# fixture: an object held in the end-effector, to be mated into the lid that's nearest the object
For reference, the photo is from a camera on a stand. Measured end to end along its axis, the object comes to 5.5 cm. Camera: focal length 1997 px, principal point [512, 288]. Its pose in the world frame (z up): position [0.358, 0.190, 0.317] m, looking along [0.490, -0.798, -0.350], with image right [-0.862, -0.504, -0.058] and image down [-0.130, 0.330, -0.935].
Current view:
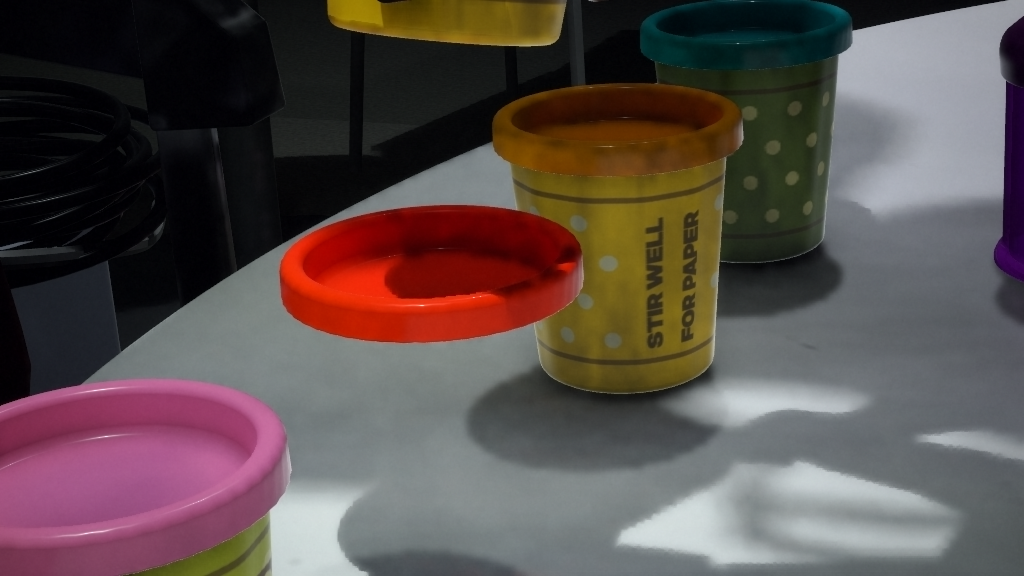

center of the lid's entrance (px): [430, 251]
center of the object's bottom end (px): [442, 36]
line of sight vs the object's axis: 86°
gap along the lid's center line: 37.8 mm
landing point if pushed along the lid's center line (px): [458, 257]
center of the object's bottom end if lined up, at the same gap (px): [414, 32]
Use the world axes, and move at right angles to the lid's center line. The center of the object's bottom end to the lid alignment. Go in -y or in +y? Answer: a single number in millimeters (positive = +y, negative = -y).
-0.9
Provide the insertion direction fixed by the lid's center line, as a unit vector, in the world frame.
[0.00, 0.00, -1.00]
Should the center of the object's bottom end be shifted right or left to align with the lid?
left
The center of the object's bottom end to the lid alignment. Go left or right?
left
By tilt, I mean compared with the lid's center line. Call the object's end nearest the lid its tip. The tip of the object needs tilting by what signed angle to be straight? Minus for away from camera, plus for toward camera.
-10°
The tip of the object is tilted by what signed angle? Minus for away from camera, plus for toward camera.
+10°
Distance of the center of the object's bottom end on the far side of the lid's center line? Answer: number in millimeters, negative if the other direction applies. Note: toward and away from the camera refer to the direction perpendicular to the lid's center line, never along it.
-4.1
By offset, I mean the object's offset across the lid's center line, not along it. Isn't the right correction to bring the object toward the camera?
No
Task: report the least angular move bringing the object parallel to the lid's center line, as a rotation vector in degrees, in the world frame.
[-13, 3, 0]
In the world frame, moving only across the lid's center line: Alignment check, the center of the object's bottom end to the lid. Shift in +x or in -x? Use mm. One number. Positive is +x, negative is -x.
+6.0
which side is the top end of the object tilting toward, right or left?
right
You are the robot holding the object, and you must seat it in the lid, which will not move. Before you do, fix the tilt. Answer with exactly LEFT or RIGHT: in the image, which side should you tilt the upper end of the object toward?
LEFT
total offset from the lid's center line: 6.1 mm
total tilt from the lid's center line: 13°
